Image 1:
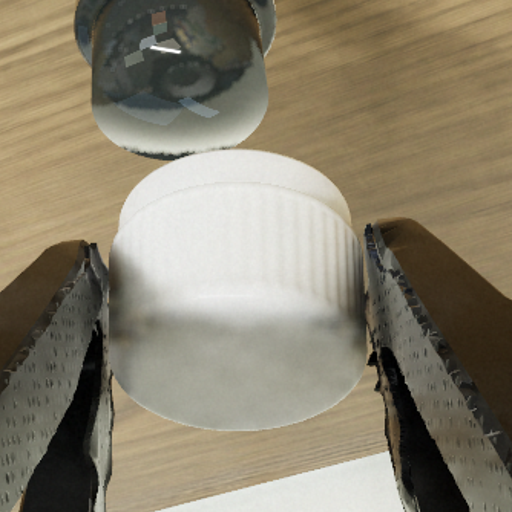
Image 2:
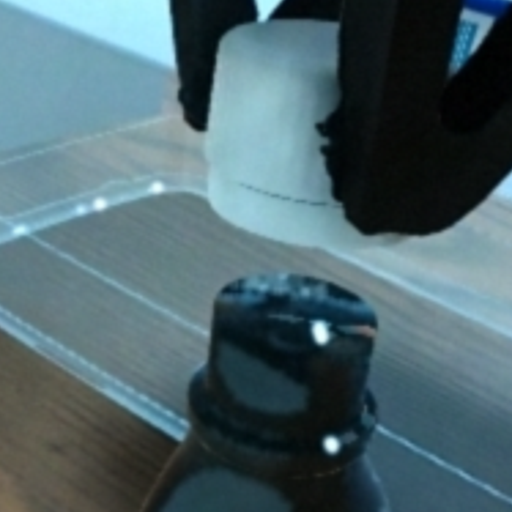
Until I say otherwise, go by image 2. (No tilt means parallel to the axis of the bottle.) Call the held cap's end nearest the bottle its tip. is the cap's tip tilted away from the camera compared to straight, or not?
no
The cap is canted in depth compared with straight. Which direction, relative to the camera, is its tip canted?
Toward the camera
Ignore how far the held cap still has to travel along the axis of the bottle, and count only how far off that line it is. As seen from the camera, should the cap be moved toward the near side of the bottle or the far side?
far
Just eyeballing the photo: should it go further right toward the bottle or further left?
It should go further left.
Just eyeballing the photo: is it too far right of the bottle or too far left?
It's too far right.
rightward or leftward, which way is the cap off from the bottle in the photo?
rightward
